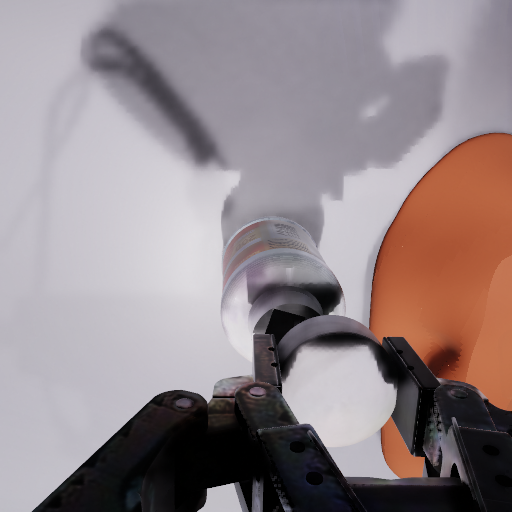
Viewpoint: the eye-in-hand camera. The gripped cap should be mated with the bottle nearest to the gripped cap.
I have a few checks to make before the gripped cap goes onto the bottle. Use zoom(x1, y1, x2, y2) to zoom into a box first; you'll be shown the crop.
zoom(200, 230, 420, 450)
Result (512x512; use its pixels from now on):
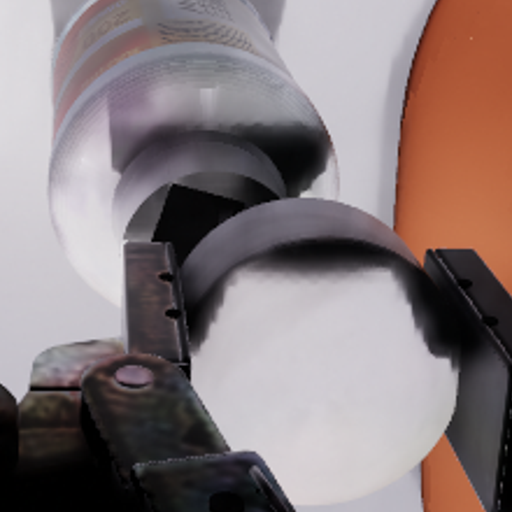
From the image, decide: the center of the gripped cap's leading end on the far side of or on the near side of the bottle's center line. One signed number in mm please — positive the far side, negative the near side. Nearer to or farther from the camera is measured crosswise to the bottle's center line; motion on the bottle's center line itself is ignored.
-1.0
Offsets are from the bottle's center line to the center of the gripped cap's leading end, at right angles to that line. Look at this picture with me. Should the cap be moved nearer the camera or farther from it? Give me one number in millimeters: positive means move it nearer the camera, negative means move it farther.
-1.0 mm
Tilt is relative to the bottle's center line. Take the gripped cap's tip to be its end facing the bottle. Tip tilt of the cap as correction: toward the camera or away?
As correction, the tip should be tilted 6° toward the camera.
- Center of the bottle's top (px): (210, 253)
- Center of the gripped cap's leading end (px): (298, 325)
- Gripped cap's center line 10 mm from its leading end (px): (311, 357)
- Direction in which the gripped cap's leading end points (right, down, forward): [-0.04, -0.22, 0.98]
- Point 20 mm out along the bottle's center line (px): (226, 315)
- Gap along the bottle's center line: 29.6 mm
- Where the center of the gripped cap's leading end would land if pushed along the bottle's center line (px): (263, 232)
